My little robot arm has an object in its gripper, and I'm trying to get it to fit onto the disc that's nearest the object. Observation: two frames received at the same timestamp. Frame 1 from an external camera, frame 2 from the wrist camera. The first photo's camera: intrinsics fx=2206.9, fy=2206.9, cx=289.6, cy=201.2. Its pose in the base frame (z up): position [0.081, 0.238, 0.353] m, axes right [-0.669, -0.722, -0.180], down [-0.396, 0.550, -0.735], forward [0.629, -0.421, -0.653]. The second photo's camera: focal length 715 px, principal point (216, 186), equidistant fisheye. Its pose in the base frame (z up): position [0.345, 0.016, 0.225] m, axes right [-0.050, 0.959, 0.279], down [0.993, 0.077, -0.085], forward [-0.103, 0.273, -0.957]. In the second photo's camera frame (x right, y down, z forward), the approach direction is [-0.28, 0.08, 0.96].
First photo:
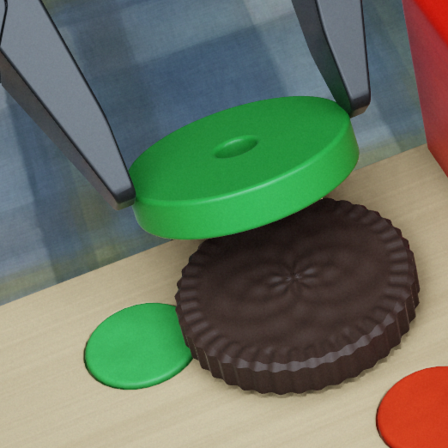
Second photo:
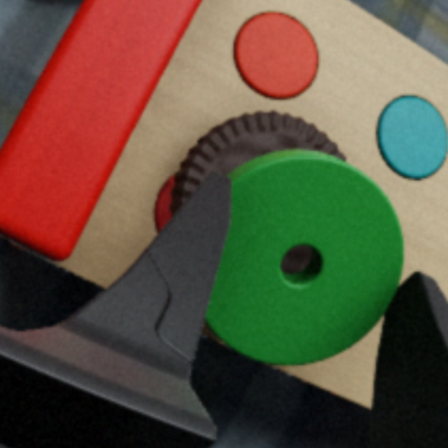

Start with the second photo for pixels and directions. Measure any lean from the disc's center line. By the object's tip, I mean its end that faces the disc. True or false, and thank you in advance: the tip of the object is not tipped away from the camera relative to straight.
False
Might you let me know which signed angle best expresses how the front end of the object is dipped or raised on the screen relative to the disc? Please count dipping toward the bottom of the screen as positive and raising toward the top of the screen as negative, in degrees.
-16°
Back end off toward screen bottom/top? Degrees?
Toward screen bottom, 16°
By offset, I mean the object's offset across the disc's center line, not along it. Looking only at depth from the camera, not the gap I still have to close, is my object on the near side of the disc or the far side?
It's on the near side.
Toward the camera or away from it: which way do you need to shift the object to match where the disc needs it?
Away
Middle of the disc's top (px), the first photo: (292, 274)
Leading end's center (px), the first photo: (247, 184)
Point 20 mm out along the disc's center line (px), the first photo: (272, 195)
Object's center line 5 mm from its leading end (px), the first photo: (239, 160)
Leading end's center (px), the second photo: (291, 254)
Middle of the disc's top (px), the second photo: (274, 209)
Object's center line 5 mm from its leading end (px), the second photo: (297, 261)
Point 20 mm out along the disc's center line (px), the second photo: (310, 204)
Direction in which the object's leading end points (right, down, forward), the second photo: [-0.14, -0.21, 0.97]
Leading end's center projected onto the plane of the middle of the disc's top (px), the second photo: (264, 253)
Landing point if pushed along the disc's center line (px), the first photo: (264, 246)
